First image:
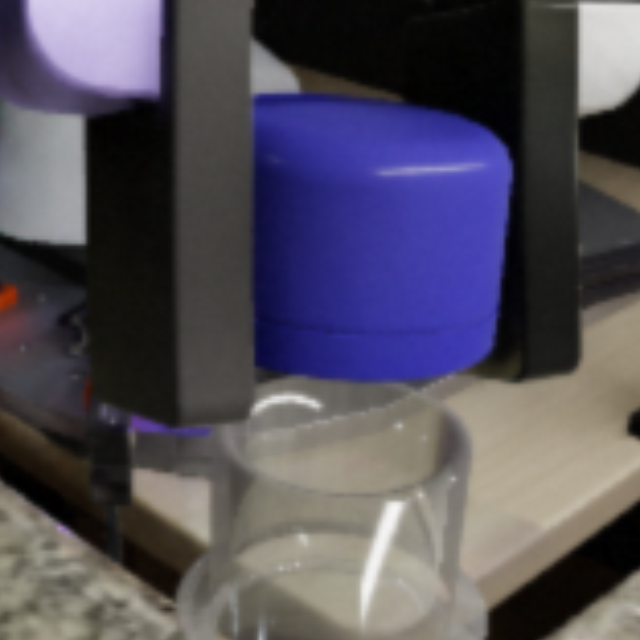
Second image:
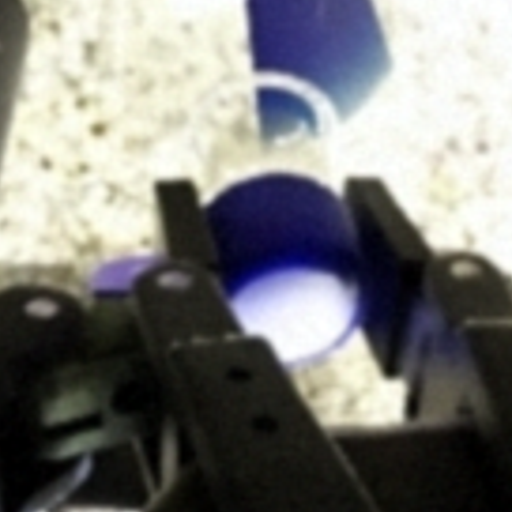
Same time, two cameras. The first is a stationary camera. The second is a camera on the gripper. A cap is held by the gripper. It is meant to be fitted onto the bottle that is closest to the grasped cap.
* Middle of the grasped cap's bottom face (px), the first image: [333, 325]
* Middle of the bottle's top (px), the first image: [342, 433]
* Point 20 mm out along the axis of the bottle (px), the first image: [358, 240]
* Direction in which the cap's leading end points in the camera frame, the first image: [-0.16, 0.94, 0.31]
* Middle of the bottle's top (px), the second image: [268, 207]
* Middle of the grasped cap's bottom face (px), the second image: [270, 238]
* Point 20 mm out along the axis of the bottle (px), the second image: [276, 285]
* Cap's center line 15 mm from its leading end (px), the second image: [284, 296]
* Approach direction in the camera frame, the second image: [0.04, -0.66, 0.75]
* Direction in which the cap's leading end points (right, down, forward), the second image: [-0.04, -0.59, 0.80]
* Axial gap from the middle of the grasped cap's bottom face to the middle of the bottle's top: 10.7 mm
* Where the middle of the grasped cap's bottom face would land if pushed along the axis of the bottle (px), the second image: [266, 198]
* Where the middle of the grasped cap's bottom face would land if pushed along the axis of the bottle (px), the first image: [326, 424]
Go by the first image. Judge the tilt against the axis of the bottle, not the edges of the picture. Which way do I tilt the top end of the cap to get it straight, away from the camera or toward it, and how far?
Toward the camera, 6.8 degrees
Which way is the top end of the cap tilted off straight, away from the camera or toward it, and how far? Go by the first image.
Away from the camera, 6.8 degrees
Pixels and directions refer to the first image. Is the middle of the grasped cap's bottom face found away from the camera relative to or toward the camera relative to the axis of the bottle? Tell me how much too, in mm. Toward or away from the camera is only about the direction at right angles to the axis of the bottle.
Away, 1.6 mm
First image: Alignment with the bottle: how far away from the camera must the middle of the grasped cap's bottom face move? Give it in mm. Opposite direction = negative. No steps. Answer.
-1.6
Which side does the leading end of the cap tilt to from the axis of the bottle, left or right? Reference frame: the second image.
Left
